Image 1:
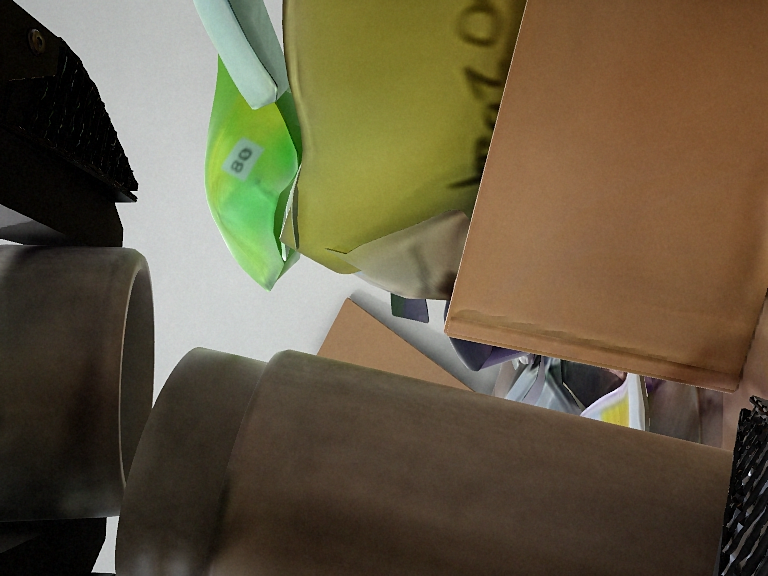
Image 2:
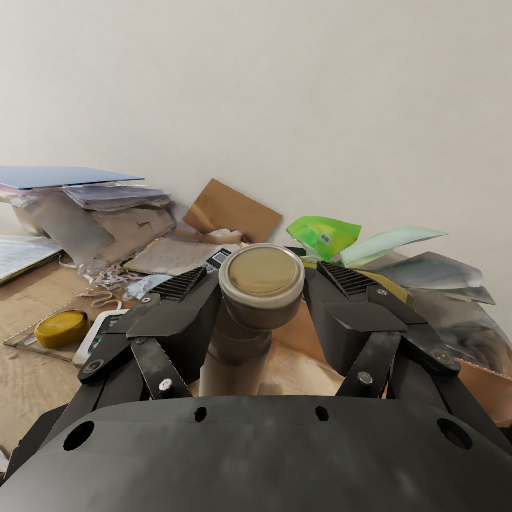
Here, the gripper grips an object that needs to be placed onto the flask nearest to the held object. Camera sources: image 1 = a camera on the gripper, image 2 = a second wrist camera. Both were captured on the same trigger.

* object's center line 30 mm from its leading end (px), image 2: (261, 271)
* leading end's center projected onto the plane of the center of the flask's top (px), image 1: (199, 392)
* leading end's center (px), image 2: (263, 297)
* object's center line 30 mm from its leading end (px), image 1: (2, 378)
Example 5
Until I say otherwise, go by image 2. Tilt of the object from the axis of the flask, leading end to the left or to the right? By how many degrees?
right, 11°
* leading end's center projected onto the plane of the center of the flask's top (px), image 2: (260, 310)
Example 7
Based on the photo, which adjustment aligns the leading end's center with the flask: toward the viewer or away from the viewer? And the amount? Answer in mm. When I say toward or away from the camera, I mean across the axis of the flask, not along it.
toward, 10.2 mm
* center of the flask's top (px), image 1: (169, 466)
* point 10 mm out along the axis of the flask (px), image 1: (126, 456)
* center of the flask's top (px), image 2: (240, 315)
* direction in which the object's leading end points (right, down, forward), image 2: [0.07, 0.79, 0.62]
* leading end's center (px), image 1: (139, 378)
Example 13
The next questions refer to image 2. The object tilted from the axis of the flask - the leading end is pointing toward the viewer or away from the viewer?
away
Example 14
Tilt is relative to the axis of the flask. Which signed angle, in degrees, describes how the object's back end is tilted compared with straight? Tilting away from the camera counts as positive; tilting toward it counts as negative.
-14°
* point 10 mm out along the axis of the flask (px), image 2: (242, 306)
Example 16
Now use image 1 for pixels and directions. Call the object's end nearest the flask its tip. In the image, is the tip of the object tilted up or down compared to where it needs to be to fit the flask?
up
